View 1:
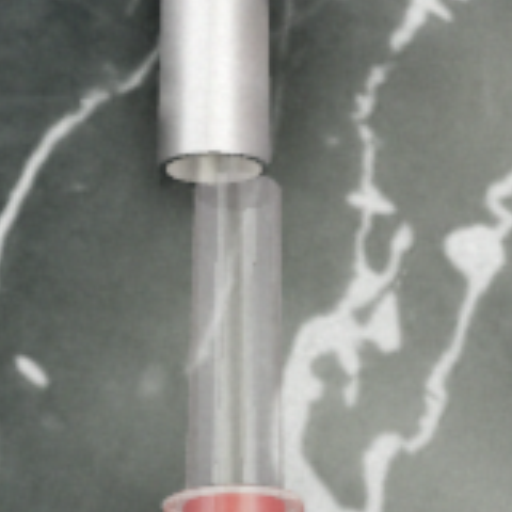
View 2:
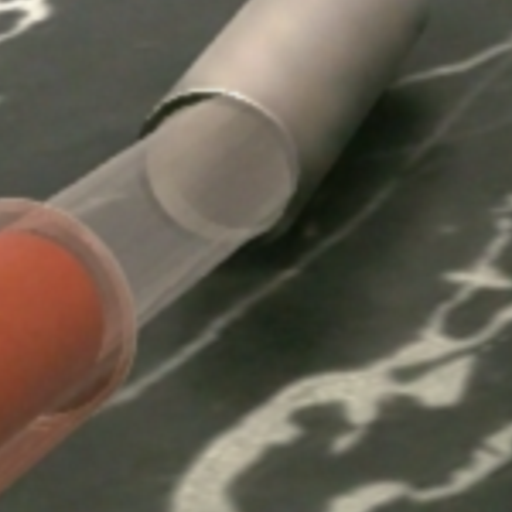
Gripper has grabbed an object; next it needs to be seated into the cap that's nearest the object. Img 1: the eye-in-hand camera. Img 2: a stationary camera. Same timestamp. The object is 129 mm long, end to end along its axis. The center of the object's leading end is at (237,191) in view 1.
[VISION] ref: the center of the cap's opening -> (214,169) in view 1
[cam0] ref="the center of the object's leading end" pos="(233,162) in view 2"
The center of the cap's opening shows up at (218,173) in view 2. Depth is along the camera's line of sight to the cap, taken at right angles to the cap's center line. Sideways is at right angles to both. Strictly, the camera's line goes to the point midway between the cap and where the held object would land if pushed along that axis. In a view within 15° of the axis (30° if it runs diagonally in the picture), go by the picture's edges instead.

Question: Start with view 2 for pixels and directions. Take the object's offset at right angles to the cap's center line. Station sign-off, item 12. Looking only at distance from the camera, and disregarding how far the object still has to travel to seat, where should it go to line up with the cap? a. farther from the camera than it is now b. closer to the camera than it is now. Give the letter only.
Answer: a
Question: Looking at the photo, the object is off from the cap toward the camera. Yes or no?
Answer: Yes
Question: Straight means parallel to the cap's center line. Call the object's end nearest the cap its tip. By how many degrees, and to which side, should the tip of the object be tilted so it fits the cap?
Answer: 7° to the left
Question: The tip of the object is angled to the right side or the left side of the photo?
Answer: It is angled to the right side.
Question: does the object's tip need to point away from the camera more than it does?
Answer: no
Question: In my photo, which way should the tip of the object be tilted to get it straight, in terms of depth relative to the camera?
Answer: Toward the camera
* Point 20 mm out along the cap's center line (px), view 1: (212,331)
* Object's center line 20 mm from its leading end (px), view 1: (235,350)
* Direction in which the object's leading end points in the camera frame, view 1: [-0.03, -0.84, 0.54]
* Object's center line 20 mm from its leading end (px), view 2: (130,238)
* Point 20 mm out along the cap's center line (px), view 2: (127,291)
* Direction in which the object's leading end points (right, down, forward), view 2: [0.39, -0.31, 0.87]
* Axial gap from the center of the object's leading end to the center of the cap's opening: 3.5 mm
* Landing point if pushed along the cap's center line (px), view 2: (248,143)
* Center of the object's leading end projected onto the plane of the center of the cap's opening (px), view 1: (237,163)
